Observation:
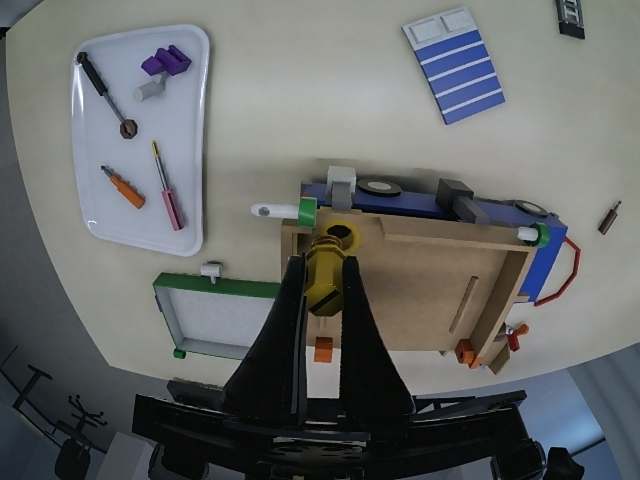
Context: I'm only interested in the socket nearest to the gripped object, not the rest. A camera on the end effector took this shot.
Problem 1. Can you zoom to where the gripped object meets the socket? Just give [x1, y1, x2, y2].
[260, 180, 400, 320]
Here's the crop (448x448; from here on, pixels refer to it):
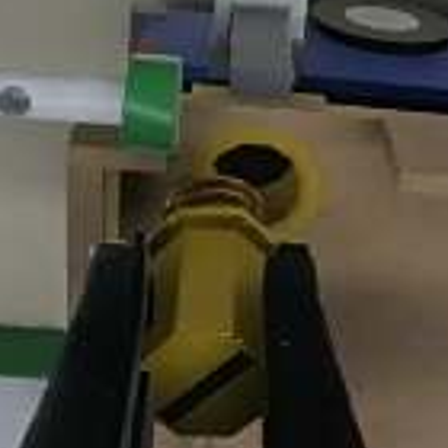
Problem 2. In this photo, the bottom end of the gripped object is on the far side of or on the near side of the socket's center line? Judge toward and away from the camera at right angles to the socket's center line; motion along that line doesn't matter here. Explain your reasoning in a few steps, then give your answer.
Leading end at (214, 207), socket at (252, 189)
Gap along the axis ≈ 14.6 mm
Pushed straight in, it lands at (216, 171)
Its miss has a component of 17.2 px to the near side
Scale that way ≈ 4.41 px/mm
Offset = 17.2 / 4.41 = 3.9 mm
Final answer: near side
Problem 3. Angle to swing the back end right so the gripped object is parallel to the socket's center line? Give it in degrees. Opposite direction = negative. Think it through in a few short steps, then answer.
Leading end at (214, 207)
50 mm back along its center line: (204, 379)
If it were straight, that would be at (203, 379)
The difference has a component of 2.0 px right
At about 7.07 px/mm, that's 2.0 / 7.07 = 0.3 mm
Its back end leans asin(0.3 / 50) = 0° that way
Final answer: 0
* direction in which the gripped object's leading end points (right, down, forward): [0.05, -0.47, 0.88]
